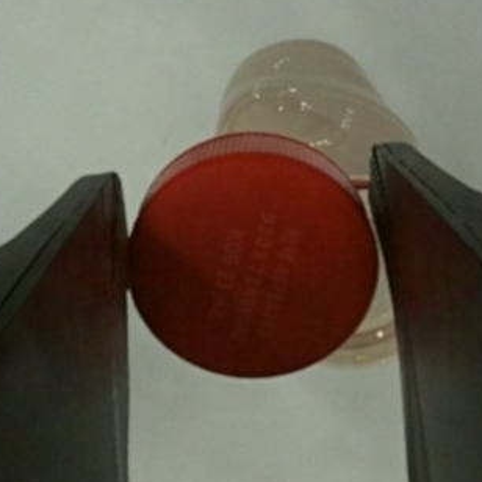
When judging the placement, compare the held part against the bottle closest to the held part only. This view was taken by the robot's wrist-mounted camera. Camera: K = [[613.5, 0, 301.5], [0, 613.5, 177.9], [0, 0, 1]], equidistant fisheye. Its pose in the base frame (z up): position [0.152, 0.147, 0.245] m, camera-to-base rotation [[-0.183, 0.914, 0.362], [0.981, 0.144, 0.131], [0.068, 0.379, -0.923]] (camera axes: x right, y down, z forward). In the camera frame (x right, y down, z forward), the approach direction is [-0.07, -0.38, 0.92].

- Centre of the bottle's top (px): (360, 303)
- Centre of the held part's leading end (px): (252, 246)
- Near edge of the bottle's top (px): (352, 224)
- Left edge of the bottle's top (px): (271, 317)
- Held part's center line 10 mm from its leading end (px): (252, 274)
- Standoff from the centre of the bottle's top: 6 mm
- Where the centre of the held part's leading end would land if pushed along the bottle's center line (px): (252, 230)
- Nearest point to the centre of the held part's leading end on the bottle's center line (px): (365, 322)
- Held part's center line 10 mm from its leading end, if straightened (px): (252, 277)
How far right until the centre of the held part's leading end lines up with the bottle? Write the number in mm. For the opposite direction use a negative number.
+18
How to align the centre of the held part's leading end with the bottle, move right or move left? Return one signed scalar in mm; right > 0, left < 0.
+18
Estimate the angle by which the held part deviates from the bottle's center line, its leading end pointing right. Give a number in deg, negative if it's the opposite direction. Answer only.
-1
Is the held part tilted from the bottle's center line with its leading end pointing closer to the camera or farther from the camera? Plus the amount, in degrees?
4° farther
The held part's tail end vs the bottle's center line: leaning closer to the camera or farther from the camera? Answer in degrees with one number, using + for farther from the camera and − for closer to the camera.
-4
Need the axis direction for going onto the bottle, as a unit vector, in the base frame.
[0.00, 0.00, -1.00]
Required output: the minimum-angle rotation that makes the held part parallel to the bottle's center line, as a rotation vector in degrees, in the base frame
[0, 4, 0]
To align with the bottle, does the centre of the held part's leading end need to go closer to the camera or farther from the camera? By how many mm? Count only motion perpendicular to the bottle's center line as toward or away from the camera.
19 mm farther
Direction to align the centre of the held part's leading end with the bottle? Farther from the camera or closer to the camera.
Farther
